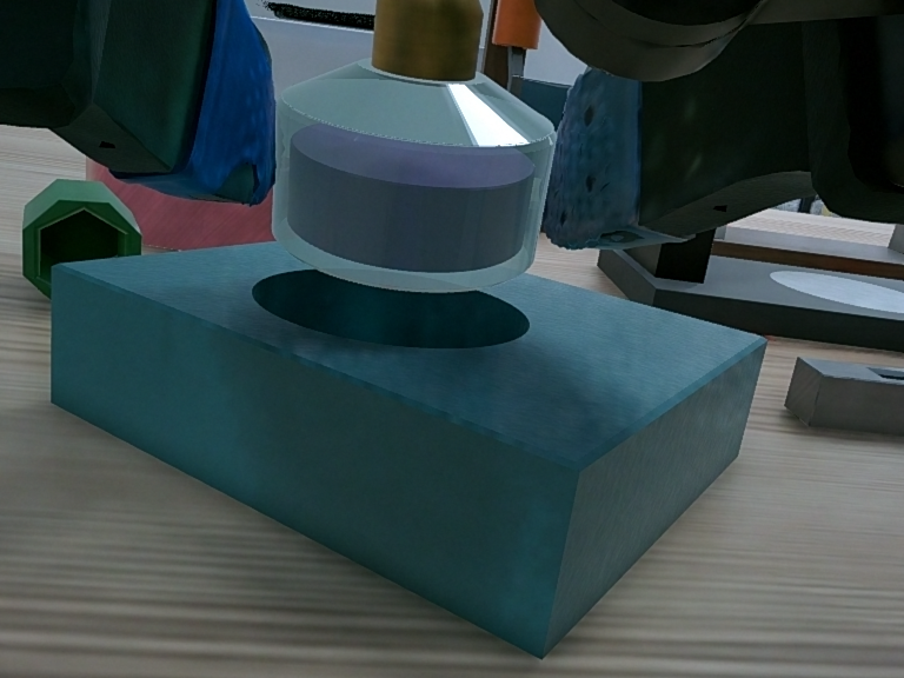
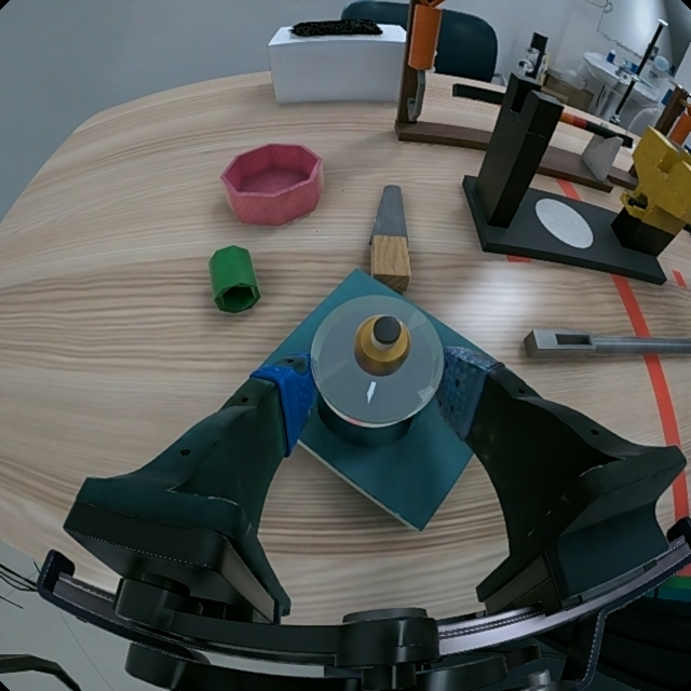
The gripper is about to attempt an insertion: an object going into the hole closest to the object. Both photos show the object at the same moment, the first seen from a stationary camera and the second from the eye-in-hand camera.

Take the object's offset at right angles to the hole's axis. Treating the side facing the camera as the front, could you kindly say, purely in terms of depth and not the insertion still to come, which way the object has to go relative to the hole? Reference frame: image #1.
Toward the front

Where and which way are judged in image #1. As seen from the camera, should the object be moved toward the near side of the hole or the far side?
near

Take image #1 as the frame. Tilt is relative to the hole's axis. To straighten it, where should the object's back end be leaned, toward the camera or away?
It should be leaned away from the camera.

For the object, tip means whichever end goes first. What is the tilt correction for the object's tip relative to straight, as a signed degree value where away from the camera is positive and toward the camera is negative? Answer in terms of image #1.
-9.7°

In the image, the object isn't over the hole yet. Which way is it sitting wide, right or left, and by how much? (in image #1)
Right, 0.6 mm

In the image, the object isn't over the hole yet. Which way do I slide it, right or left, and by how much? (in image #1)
Left, 0.6 mm
